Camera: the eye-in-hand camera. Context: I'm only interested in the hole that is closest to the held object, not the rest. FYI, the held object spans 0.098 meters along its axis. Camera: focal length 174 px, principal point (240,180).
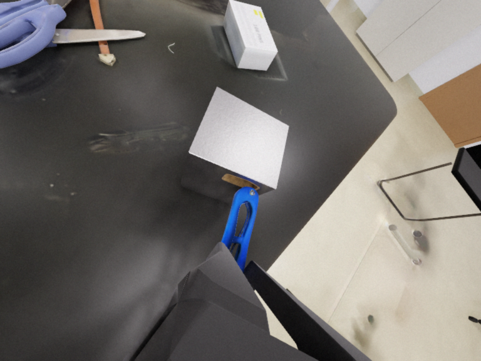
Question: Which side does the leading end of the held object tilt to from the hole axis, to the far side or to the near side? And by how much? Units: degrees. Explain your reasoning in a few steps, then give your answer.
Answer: If it were straight, the held object would be seen about 70° from end-on
It's seen about 72° from end-on
Its back end leans 72 - 70 = 2° to the far side, so its leading end points to the near side
Answer: near side, 2 deg

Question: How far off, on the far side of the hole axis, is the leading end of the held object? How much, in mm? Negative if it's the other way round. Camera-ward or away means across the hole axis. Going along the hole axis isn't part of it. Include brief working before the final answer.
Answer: Leading end at (249,187), hole at (241,182)
Gap along the axis ≈ 1.3 mm
Pushed straight in, it lands at (249,186)
Its miss has a component of 1.2 px to the far side
Scale that way ≈ 0.47 px/mm
Offset = 1.2 / 0.47 = 2.6 mm
Answer: 2.6
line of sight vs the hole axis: 70 deg
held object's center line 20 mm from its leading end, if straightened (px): (242,214)
